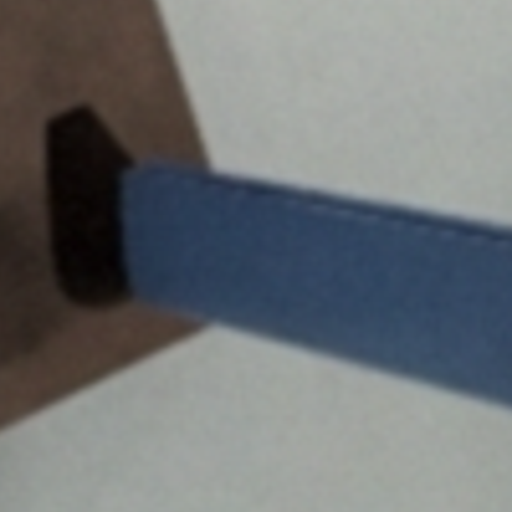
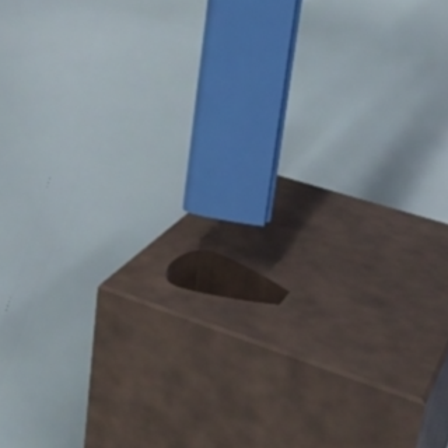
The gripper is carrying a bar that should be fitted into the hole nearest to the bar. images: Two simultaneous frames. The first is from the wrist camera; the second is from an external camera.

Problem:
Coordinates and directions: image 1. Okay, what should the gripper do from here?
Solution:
Swing the bar's rear end 5.0° toward the top of the picture and 5.2° to the far side, pivoting on its leading end. Shift the bar 2 mm toward the top of the picture. Then guide it straight in.
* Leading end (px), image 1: (156, 234)
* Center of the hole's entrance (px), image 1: (99, 207)
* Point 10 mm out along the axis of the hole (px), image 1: (159, 208)
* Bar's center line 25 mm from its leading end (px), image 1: (299, 268)
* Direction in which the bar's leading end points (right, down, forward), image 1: [-0.55, -0.17, 0.82]
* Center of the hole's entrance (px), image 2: (227, 279)
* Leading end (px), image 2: (225, 213)
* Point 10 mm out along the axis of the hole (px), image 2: (235, 217)
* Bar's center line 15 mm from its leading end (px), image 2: (239, 112)
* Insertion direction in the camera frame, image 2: [-0.11, 0.93, 0.35]
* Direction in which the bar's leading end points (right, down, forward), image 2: [-0.12, 0.97, 0.23]
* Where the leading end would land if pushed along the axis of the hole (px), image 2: (217, 272)
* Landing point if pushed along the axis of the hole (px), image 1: (98, 232)

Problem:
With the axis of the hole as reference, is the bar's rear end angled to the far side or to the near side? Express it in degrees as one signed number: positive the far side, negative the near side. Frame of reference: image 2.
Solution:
7.2

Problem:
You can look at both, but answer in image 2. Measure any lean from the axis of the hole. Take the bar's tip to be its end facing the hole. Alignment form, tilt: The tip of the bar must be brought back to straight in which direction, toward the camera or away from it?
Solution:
The tip must be brought back 7.2° away from the camera.
